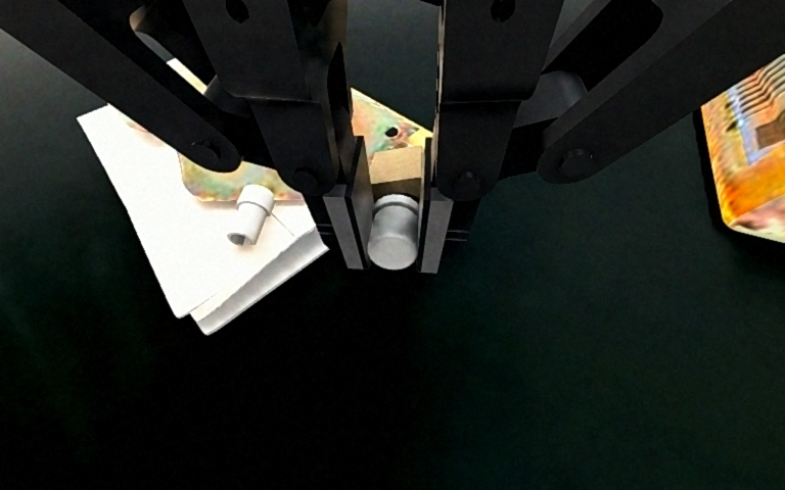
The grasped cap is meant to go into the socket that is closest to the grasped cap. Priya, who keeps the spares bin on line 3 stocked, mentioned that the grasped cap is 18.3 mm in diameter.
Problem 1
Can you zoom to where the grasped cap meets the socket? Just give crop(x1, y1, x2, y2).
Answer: crop(350, 130, 470, 250)
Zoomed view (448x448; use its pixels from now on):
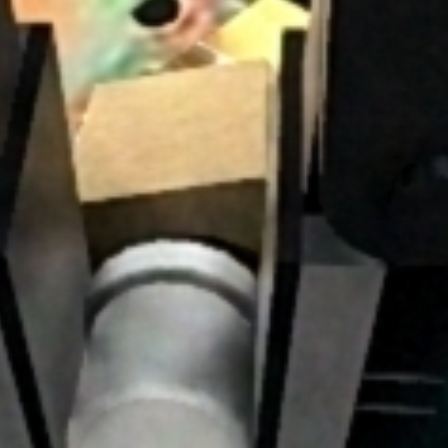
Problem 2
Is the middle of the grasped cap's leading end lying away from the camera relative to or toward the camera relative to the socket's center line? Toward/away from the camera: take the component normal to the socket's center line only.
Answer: Toward
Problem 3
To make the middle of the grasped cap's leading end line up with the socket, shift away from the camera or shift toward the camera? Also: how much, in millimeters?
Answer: Away, 3 mm
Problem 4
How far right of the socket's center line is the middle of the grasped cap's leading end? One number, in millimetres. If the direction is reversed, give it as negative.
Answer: -2
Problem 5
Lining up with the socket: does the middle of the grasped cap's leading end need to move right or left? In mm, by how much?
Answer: Right, 2 mm
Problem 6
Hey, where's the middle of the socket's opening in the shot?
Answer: (192, 333)
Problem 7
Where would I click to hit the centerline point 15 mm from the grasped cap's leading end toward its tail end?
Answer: (162, 428)
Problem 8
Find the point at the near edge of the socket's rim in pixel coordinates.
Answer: (203, 234)
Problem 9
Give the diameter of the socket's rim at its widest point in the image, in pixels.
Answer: 227 px
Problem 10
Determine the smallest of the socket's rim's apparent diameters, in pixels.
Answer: 184 px
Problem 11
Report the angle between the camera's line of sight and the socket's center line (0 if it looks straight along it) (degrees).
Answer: 35.8°
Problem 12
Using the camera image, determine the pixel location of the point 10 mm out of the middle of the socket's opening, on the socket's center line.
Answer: (186, 397)
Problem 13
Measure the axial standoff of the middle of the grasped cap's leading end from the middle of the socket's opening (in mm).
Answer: 3 mm
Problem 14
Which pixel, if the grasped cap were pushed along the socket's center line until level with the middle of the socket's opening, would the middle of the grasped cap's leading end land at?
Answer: (177, 305)
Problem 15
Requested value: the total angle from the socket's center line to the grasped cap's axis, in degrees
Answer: 0.9°
